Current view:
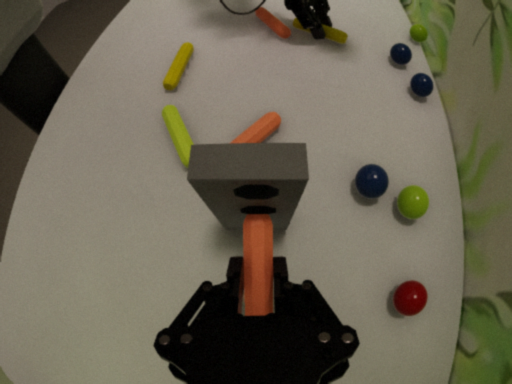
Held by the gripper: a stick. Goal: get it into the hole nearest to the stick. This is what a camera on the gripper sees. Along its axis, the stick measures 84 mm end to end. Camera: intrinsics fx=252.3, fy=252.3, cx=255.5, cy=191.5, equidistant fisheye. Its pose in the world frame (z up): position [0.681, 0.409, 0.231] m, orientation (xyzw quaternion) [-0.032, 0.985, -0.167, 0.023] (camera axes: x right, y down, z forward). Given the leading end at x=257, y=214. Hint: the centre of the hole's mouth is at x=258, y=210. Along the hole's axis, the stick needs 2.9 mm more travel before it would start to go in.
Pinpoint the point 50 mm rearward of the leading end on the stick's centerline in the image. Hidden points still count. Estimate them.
x=258, y=289
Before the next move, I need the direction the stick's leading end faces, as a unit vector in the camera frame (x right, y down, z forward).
[-0.01, -1.00, 0.09]
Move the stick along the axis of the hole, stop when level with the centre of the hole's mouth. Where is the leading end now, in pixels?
x=257, y=209
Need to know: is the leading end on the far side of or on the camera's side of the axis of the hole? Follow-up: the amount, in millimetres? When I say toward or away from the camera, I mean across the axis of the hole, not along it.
Unclear from this view: somewhere between 5.0 mm to the camera's side and 7.0 mm to the far side. I'd look again from closer, or from another side.
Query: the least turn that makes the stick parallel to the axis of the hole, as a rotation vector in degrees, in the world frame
[14, 1, -1]
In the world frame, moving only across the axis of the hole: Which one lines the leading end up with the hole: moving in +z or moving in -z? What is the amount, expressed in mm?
Can't tell exactly from this view: probably between 10.0 mm -z and 2.0 mm +z. I'd look again from closer, or from another side.
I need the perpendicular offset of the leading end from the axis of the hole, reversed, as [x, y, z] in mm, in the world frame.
[-0.2, 0.0, -2.0]
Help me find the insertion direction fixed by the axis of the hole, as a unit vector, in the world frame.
[0.06, -1.00, 0.00]
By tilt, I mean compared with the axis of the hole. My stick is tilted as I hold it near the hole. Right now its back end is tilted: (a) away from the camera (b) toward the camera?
a
